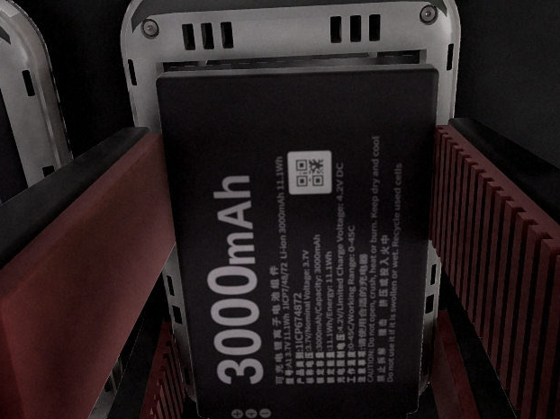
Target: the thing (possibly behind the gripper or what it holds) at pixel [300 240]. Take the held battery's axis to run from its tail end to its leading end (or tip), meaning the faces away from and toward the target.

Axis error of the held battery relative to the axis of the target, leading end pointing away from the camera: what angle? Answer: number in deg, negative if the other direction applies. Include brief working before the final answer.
If it were straight, the held battery would be seen about 32° from end-on
It's seen about 27° from end-on
Its tail end leans 32 - 27 = 5° toward the camera, so its leading end points away from the camera
So: 5

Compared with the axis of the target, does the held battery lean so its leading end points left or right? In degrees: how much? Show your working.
Leading end at (302, 258)
10 mm back along its center line: (303, 282)
If it were straight, that would be at (304, 286)
The difference has a component of 0.8 px left
At about 5.25 px/mm, that's 0.8 / 5.25 = 0.2 mm
Its tail end leans asin(0.2 / 10) = 1° that way, so its leading end points right
So: right, 1 deg

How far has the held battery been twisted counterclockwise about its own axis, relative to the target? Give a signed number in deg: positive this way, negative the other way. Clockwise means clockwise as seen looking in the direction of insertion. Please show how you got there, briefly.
Across its leading end, its midline runs from (183, 261) to (422, 255)
Matched to the target, that would run from (184, 263) to (422, 253)
So it's rolled about 1° clockwise
So: -1
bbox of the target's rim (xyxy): [152, 46, 428, 383]
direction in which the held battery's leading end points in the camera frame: [0.00, -0.45, 0.89]
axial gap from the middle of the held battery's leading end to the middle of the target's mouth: 7.5 mm
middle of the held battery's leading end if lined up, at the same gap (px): (300, 258)
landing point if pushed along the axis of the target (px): (302, 239)
